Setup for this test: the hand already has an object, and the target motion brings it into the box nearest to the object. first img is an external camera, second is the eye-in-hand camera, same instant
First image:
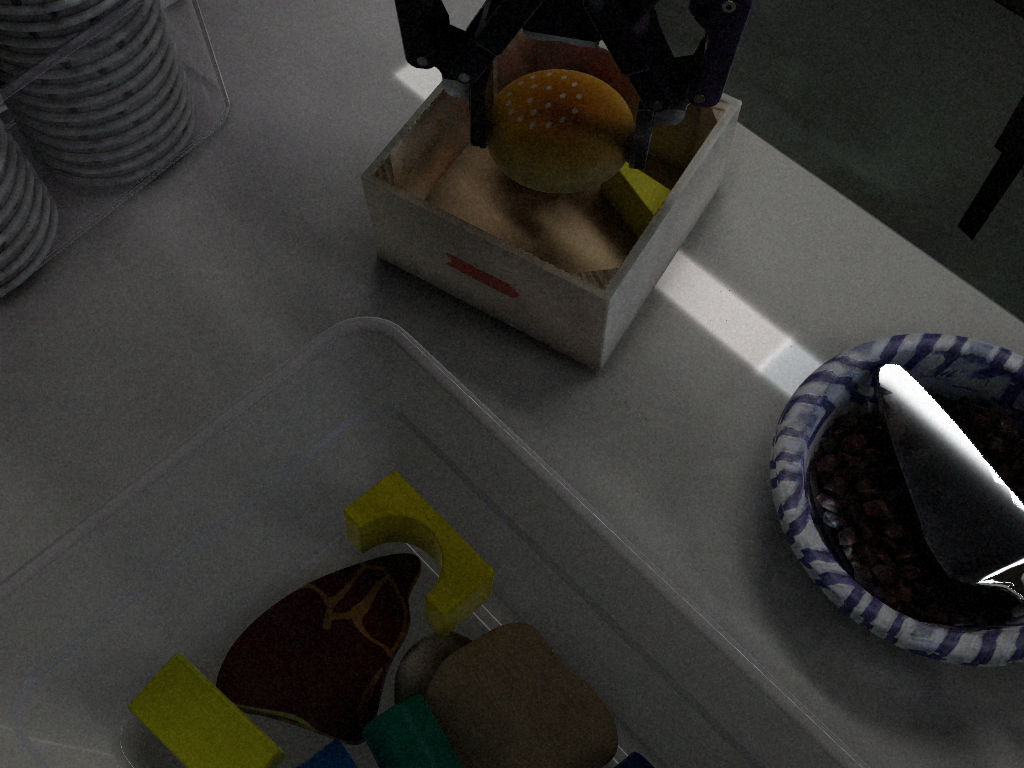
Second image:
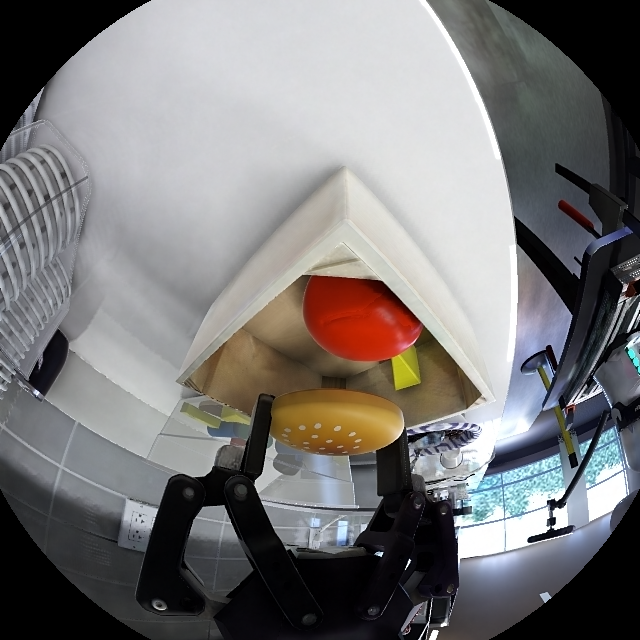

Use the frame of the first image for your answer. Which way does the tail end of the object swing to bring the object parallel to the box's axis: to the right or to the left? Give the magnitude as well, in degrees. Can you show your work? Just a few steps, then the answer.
Leading end at (559, 137)
10 mm back along its center line: (559, 122)
If it were straight, that would be at (559, 122)
The difference has a component of 0.1 px to the right
At about 2.19 px/mm, that's 0.1 / 2.19 = 0.0 mm
Its tail end leans asin(0.0 / 10) = 0° that way
=> 0 deg
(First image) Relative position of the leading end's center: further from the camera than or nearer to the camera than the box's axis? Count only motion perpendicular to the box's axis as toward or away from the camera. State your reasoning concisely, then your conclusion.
The first image: leading end at (559, 137), box at (554, 138)
The second image: leading end at (334, 417), box at (333, 402)
Let g be the gap along the axis, d the offset away from the first image's camera, and s the offset to the right in the first image
s ≈ 2.4 mm
In the first image it looks 0.5 mm out along the axis: 0.65 g + 0.76 d = 0.5
In the second image it looks 7.6 mm out along the axis: 0.92 g - 0.39 d + 0.11 s = 7.6
Solving: g = 6.1 mm, d = -4.5 mm
=> Nearer
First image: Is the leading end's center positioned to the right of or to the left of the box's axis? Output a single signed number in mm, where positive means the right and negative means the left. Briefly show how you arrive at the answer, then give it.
Leading end at (559, 137), box at (554, 138)
Gap along the axis ≈ 6.1 mm
Pushed straight in, it lands at (558, 146)
Its miss has a component of 5.0 px to the right
Scale that way ≈ 2.13 px/mm
Offset = 5.0 / 2.13 = 2.3 mm
=> 2.3
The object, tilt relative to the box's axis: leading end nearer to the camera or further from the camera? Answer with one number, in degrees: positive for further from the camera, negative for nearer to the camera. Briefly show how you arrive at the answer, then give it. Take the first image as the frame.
If it were straight, the object would be seen about 41° from end-on
It's seen about 42° from end-on
Its tail end leans 42 - 41 = 1° further from the camera, so its leading end points nearer to the camera
=> -1
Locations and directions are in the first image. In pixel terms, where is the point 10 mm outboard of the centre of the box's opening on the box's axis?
(554, 124)
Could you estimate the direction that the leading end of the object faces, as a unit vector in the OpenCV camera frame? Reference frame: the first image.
[0.00, 0.49, 0.87]
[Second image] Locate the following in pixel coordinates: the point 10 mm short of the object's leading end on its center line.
(333, 435)
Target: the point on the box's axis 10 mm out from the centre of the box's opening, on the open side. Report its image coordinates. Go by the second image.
(332, 421)
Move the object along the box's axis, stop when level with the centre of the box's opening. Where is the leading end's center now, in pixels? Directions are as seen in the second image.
(335, 406)
